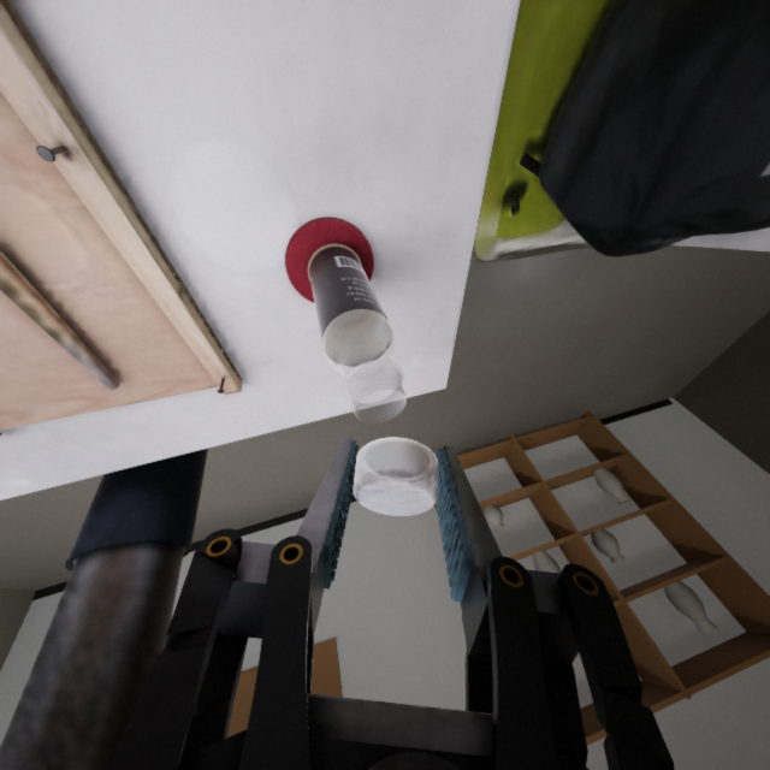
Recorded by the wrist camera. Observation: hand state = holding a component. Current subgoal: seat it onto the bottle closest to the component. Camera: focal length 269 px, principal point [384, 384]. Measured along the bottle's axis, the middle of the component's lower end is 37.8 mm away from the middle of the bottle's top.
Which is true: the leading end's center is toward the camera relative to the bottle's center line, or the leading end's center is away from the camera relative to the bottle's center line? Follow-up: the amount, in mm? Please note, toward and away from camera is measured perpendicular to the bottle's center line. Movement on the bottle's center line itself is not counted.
away, 1.4 mm

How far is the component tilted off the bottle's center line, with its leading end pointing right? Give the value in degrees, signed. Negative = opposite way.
19

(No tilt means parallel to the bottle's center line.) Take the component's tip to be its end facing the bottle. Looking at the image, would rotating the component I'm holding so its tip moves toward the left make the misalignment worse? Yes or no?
No

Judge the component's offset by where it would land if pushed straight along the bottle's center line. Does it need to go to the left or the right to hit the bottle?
right

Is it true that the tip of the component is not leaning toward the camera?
Yes

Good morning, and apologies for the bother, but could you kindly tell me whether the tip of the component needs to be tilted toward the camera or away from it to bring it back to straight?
Toward
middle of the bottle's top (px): [379, 403]
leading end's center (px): [396, 461]
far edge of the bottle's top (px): [384, 418]
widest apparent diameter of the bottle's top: 55 px
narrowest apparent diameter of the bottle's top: 33 px
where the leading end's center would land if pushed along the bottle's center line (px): [378, 405]
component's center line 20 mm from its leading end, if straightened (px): [409, 499]
